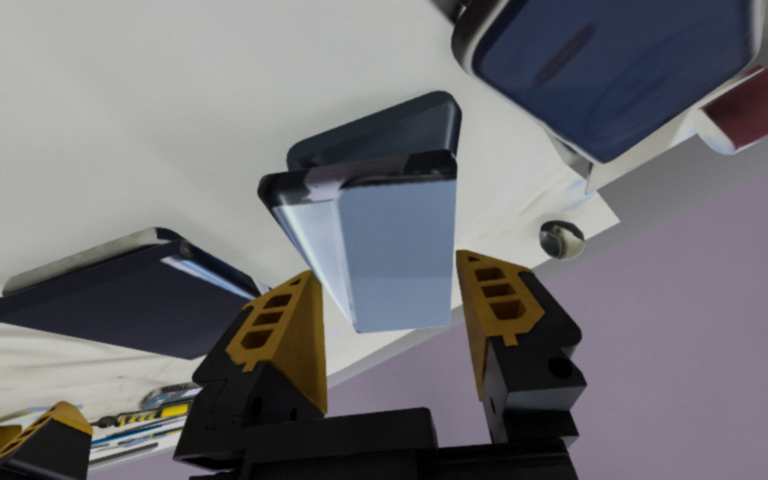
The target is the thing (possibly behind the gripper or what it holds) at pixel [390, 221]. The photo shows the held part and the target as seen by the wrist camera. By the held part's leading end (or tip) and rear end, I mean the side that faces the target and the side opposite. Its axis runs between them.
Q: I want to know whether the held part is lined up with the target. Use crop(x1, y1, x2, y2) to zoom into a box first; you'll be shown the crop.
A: crop(140, 50, 570, 480)
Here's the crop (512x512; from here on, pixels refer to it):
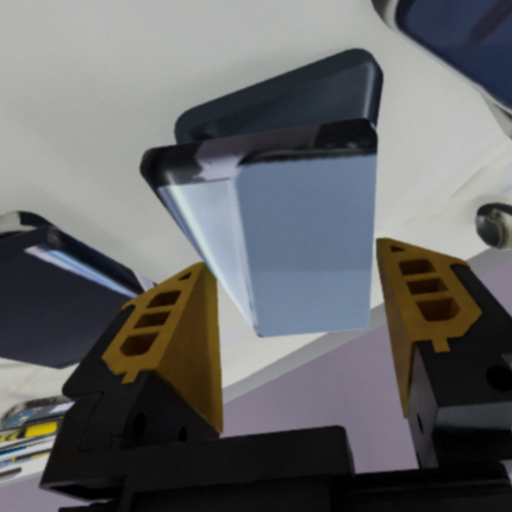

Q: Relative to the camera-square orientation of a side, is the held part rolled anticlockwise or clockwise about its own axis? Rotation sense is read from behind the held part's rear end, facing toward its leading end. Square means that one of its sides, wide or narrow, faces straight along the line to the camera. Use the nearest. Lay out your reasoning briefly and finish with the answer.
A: Across its leading end, its midline runs from [209, 265] to [368, 246]
Square to the camera, that would run from [207, 260] to [367, 252]
So it's rolled about 7° anticlockwise
So: Anticlockwise

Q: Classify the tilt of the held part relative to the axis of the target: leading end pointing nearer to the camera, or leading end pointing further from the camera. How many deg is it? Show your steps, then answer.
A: Leading end at [287, 256]
10 mm back along its center line: [288, 276]
If it were straight, that would be at [295, 277]
The difference has a component of 1.8 px nearer to the camera
At about 0.82 px/mm, that's 1.8 / 0.82 = 2.2 mm
Its rear end leans asin(2.2 / 10) = 13° that way, so its leading end points further from the camera
So: 13 deg further

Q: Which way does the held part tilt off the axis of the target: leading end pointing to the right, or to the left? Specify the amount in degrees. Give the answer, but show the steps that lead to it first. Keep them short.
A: Leading end at [287, 256]
10 mm back along its center line: [288, 276]
If it were straight, that would be at [295, 277]
The difference has a component of 5.5 px to the left
At about 2.41 px/mm, that's 5.5 / 2.41 = 2.3 mm
Its rear end leans asin(2.3 / 10) = 13° that way, so its leading end points to the right
So: 13 deg right

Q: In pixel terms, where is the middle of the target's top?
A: [298, 204]

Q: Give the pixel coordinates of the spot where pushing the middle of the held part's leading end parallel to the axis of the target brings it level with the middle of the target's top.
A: [272, 212]

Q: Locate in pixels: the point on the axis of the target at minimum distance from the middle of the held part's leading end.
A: [315, 247]
